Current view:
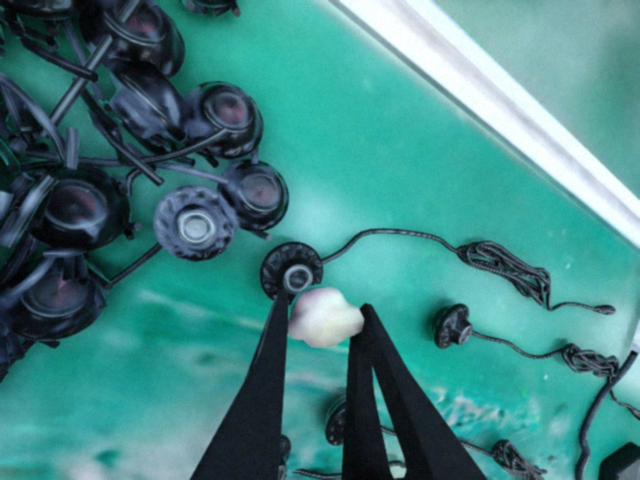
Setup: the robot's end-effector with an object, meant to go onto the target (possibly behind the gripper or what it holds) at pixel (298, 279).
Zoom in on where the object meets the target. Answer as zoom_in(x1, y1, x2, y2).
zoom_in(240, 230, 360, 350)
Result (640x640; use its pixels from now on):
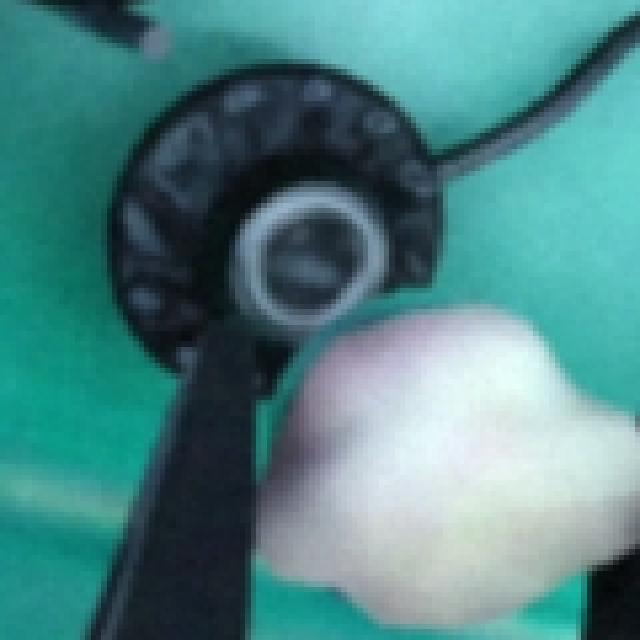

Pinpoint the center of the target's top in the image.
(311, 264)

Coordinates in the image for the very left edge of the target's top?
(228, 274)

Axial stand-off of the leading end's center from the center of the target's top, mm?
46 mm

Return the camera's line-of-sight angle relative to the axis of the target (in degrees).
25 deg

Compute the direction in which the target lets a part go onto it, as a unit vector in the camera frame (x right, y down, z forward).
[-0.36, -0.18, 0.91]

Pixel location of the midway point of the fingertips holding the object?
(438, 390)

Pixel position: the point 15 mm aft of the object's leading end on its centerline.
(450, 522)

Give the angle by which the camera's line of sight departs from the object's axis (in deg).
28 deg

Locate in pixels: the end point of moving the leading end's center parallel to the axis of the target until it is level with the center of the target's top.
(264, 263)

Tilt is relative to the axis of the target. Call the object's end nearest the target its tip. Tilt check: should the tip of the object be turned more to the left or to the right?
left

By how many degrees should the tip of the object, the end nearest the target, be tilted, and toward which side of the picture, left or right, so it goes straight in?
12° to the left

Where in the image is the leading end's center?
(417, 429)

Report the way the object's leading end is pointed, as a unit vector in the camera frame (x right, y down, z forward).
[-0.17, -0.24, 0.96]

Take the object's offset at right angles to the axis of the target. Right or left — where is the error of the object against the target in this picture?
Left

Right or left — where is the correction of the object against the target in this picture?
Right

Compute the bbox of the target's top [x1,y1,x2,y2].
[230, 182, 390, 345]
